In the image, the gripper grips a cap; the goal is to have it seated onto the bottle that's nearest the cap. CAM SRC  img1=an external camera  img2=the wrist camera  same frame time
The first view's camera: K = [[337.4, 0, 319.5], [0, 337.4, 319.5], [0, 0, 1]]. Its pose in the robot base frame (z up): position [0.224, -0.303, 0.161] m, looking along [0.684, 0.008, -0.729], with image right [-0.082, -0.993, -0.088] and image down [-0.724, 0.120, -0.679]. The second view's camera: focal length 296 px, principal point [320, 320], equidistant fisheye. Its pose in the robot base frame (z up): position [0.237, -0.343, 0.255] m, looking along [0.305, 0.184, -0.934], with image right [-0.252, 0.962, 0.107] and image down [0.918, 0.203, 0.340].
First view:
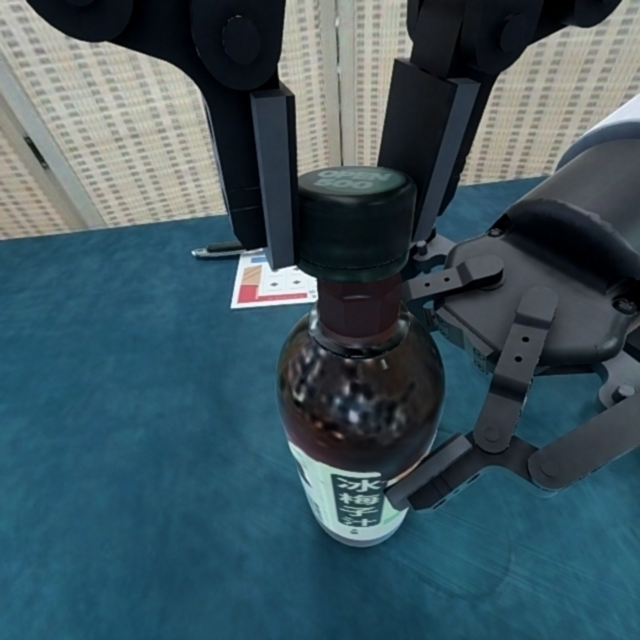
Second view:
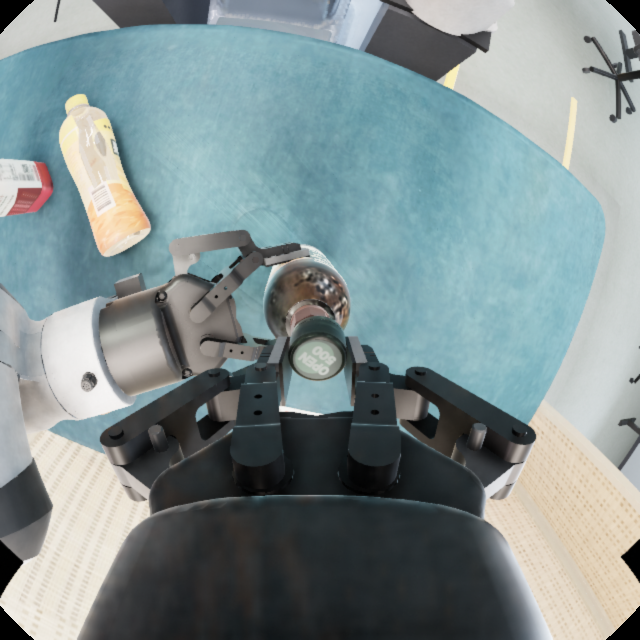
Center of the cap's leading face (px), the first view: [349, 255]
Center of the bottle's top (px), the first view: [357, 273]
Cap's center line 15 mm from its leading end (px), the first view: [350, 196]
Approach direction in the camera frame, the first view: [0.09, 0.68, 0.73]
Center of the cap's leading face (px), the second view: [318, 339]
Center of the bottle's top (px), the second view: [312, 335]
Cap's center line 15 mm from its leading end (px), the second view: [317, 355]
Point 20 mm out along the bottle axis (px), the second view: [316, 350]
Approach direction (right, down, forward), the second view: [-0.11, -0.34, 0.93]
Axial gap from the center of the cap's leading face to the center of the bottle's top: 7 mm
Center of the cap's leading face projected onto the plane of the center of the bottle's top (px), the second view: [316, 334]
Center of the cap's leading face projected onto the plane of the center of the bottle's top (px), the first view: [350, 275]

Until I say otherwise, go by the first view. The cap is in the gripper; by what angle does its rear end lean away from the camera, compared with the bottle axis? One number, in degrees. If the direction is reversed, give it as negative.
10.3

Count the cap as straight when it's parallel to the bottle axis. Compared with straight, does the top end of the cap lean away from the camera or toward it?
away

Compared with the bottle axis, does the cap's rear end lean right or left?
Right

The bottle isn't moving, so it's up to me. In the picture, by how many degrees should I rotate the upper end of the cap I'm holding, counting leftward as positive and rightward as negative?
2.2°

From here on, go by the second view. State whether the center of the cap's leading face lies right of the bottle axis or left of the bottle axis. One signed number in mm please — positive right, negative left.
2

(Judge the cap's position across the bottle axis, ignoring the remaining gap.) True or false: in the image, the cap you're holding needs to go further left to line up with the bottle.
True
